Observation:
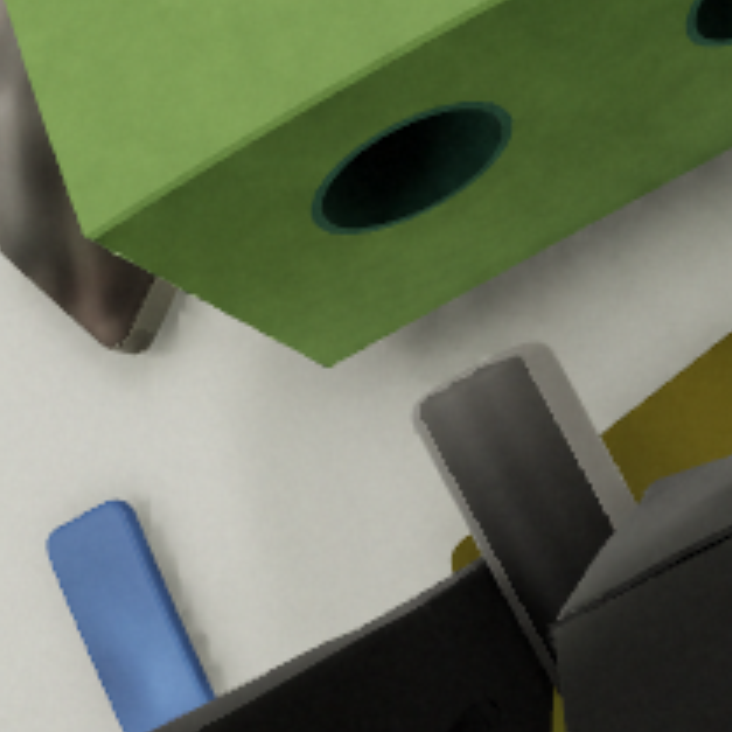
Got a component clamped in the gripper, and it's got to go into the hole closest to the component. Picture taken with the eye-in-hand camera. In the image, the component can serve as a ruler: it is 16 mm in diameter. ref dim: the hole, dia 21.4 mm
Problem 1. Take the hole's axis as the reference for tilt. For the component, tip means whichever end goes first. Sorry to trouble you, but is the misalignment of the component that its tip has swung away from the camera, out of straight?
No
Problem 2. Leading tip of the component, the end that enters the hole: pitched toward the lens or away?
Toward the lens
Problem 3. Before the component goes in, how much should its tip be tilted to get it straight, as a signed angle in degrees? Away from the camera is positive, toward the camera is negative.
+9°
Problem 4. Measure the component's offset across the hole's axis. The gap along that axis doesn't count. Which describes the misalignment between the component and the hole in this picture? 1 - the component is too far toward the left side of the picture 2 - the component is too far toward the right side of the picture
1
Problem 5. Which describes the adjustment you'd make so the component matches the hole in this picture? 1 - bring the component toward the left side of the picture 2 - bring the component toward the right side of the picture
2
